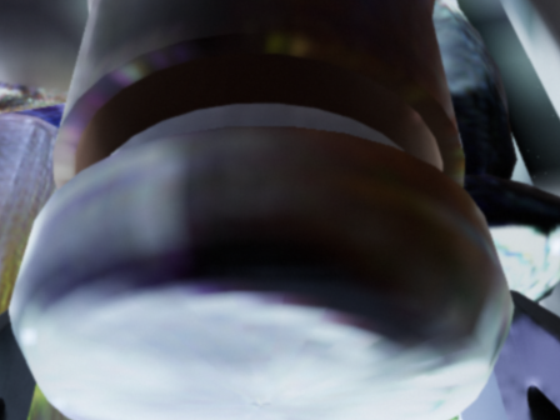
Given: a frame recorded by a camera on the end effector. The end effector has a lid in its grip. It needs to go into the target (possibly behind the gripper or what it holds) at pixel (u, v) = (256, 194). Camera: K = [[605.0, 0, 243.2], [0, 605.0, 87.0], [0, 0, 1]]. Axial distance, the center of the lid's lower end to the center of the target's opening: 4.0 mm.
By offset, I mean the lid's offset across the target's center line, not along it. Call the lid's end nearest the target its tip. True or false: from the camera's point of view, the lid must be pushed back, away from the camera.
False

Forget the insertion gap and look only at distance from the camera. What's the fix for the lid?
Move it toward the camera.

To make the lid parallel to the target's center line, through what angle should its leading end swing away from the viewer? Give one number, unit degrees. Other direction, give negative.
1

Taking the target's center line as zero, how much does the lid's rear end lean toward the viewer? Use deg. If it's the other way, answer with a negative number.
-1

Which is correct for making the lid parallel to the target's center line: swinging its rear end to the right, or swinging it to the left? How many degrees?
1° left

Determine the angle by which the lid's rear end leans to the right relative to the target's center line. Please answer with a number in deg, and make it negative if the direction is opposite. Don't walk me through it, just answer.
1

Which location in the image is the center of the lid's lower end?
(257, 222)

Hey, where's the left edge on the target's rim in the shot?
(75, 191)

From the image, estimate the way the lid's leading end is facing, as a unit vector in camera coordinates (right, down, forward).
[0.00, -0.68, 0.73]

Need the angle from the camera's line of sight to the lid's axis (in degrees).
55

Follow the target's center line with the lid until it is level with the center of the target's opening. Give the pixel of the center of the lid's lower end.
(258, 205)
